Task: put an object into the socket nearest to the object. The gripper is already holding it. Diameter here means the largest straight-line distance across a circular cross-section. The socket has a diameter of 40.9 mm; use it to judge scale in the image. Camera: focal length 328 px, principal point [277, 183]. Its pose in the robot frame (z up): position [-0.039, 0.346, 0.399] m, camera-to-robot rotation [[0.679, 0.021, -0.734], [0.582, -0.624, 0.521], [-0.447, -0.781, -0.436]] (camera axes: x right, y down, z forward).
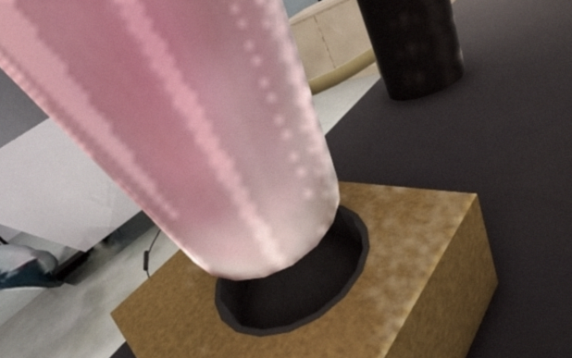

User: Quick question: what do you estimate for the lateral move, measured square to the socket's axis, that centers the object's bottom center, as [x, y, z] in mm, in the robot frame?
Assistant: [1.0, -1.9, 0.0]

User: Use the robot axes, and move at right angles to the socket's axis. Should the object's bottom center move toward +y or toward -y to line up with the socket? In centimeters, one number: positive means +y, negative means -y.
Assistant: -0.2

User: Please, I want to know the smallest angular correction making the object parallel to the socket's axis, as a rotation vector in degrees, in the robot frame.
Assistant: [-8, -15, 0]

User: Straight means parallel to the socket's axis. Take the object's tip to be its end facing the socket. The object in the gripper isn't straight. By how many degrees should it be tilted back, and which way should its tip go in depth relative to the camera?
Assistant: 17°, tip toward the camera

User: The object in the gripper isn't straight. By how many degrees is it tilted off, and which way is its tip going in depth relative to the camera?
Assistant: 17°, tip away from the camera

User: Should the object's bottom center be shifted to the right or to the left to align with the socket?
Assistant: Left

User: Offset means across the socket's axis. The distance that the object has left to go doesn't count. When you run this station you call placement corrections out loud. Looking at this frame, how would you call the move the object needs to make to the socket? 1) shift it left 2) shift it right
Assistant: 1

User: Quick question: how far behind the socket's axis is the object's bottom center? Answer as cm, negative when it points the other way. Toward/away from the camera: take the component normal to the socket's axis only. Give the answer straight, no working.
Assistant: 0.2

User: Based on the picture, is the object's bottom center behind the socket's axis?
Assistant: Yes

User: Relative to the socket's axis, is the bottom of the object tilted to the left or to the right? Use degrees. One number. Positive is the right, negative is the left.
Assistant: -1
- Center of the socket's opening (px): [287, 257]
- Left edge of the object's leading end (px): [186, 248]
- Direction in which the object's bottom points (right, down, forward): [0.32, 0.66, 0.68]
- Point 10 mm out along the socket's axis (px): [270, 231]
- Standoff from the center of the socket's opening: 1.7 cm
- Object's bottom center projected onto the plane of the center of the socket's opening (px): [288, 252]
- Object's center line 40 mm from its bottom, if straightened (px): [162, 50]
